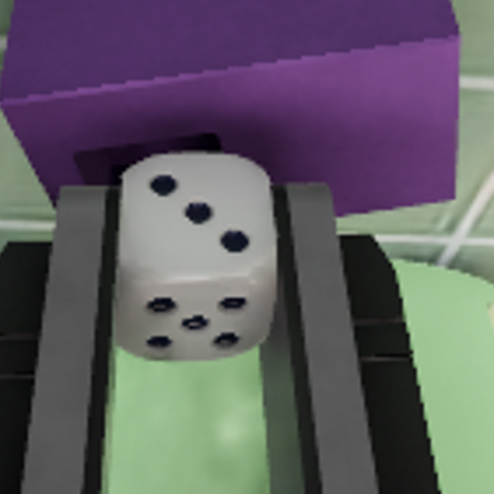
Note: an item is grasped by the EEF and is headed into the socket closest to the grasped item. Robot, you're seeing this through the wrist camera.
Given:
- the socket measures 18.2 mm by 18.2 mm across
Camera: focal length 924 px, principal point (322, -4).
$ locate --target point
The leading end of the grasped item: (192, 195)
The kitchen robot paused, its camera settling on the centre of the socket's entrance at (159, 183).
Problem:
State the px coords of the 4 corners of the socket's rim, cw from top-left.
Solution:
(69, 152), (217, 131), (239, 211), (107, 230)
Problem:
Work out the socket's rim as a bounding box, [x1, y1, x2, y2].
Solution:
[69, 131, 239, 230]
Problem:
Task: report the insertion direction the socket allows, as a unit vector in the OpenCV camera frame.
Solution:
[-0.11, -0.70, 0.71]
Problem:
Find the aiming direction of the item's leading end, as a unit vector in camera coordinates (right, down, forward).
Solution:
[-0.13, -0.65, 0.75]
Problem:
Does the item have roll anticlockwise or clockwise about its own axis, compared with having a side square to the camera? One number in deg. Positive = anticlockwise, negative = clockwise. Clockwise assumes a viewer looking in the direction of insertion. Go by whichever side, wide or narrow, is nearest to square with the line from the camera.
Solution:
-4
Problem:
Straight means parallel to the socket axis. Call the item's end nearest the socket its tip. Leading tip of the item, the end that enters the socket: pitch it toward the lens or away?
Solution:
Toward the lens
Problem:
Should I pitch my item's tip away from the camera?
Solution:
No.
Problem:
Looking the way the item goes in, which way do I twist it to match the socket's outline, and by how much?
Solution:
Counterclockwise, 14°
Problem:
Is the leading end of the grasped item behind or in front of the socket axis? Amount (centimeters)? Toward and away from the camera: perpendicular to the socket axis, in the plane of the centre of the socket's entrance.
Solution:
0.44 cm in front
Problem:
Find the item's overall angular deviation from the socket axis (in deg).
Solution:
4
